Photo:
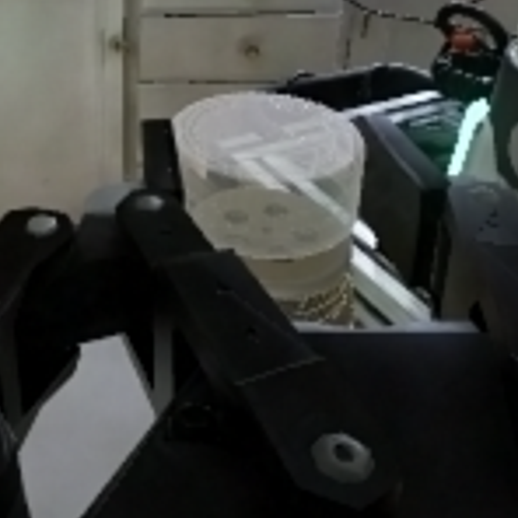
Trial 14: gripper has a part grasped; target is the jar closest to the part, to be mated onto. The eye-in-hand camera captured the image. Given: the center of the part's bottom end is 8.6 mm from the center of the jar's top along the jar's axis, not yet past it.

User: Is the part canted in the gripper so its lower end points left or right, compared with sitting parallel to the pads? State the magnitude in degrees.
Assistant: 0 degrees

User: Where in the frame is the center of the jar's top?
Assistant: (266, 230)

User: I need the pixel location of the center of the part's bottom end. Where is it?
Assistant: (259, 199)

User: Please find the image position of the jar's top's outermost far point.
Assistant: (269, 185)

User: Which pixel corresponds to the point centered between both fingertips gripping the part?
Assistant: (258, 148)

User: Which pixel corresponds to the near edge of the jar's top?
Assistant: (263, 284)

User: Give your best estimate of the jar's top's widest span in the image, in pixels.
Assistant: 170 px

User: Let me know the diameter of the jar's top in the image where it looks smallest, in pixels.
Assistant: 98 px

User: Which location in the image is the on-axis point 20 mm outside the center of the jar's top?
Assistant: (272, 158)

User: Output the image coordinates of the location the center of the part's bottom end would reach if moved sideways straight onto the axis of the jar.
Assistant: (269, 200)

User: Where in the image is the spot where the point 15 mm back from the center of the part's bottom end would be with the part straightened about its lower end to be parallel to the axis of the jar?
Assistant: (263, 144)

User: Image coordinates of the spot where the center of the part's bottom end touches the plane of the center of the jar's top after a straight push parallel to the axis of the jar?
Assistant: (257, 229)
